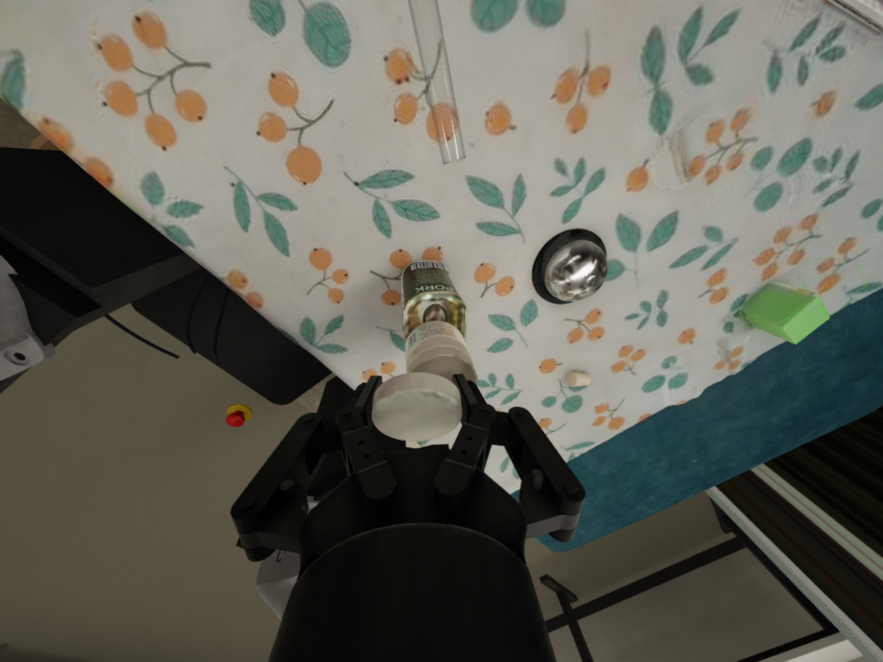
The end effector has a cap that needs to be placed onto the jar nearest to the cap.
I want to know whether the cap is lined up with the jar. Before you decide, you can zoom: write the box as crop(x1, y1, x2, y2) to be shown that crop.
crop(330, 300, 570, 540)
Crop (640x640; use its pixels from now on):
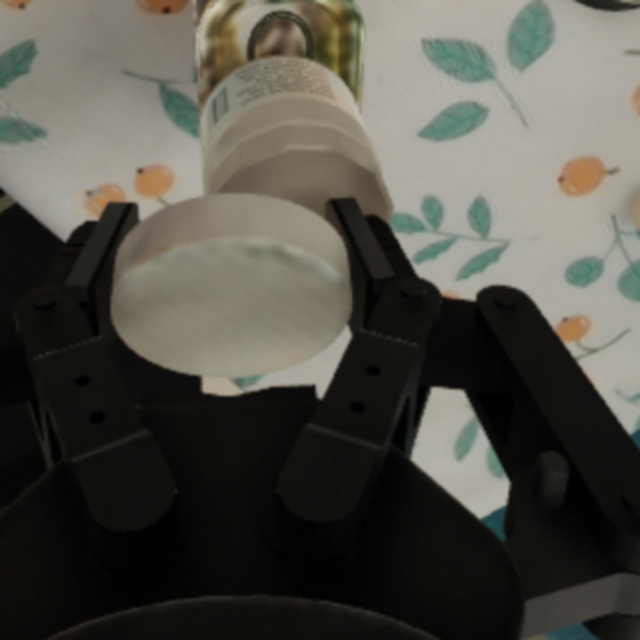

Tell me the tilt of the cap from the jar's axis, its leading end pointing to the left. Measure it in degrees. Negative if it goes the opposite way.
-5

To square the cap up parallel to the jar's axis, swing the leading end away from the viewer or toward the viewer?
away

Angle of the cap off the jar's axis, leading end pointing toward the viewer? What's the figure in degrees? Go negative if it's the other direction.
11

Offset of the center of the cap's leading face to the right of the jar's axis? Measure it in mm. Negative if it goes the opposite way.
-18.4

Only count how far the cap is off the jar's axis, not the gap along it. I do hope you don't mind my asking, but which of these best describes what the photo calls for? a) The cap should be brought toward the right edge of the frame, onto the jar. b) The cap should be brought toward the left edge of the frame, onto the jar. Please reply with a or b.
a
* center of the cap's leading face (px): (232, 269)
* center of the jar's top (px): (301, 222)
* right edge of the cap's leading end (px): (348, 258)
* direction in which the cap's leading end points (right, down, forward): [-0.06, -0.65, 0.76]
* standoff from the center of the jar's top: 14.9 mm
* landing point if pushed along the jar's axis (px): (229, 229)
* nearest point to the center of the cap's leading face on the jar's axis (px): (309, 261)
